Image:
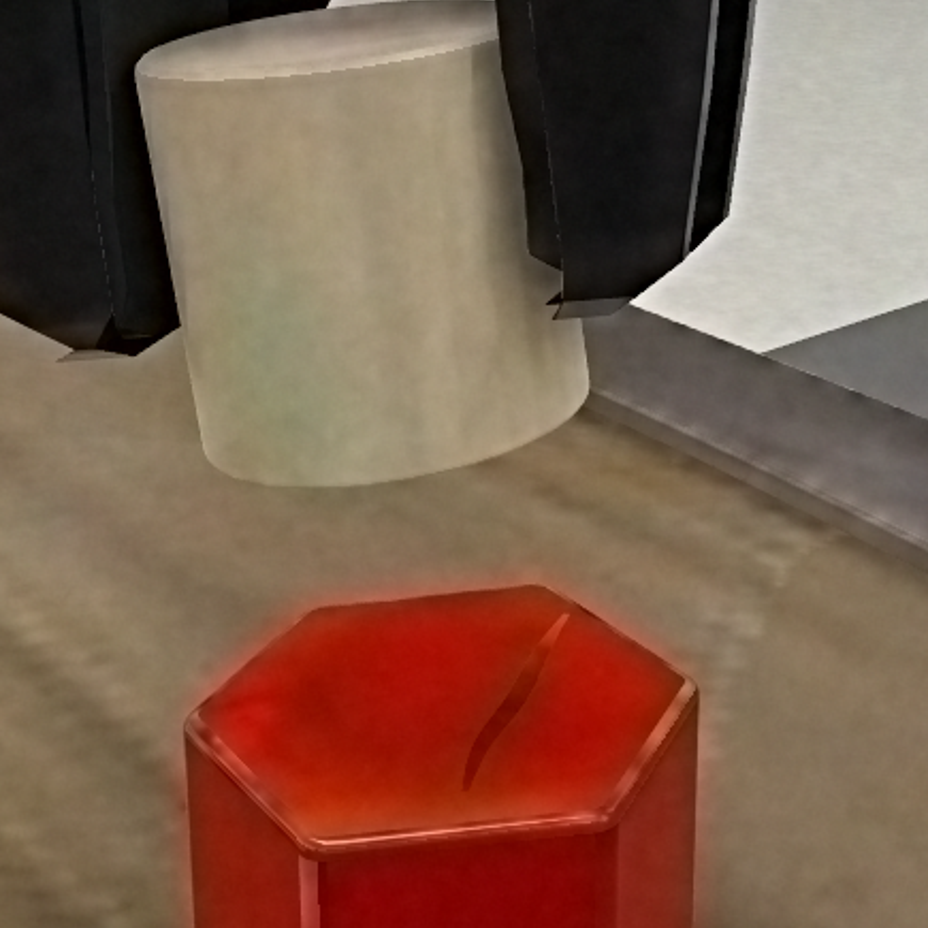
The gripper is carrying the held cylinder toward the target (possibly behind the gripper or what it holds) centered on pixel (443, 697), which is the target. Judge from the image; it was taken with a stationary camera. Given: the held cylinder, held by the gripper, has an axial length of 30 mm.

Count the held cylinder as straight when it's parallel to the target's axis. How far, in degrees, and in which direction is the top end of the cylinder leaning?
8° to the left

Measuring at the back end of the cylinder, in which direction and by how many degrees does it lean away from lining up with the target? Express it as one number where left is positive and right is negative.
+8°

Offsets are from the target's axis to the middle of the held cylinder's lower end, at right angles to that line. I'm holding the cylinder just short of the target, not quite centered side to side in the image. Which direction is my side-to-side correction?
Rightward.

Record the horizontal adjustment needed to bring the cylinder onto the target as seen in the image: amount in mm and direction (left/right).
3.0 mm right

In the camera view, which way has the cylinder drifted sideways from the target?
To the left

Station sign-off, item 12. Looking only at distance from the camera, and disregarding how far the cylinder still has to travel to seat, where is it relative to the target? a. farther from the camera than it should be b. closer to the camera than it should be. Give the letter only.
b

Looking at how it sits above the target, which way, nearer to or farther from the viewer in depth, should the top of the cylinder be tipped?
Toward the viewer

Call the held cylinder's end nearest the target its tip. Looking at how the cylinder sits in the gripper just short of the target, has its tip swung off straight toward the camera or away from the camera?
Its tip has swung 4° toward the camera.
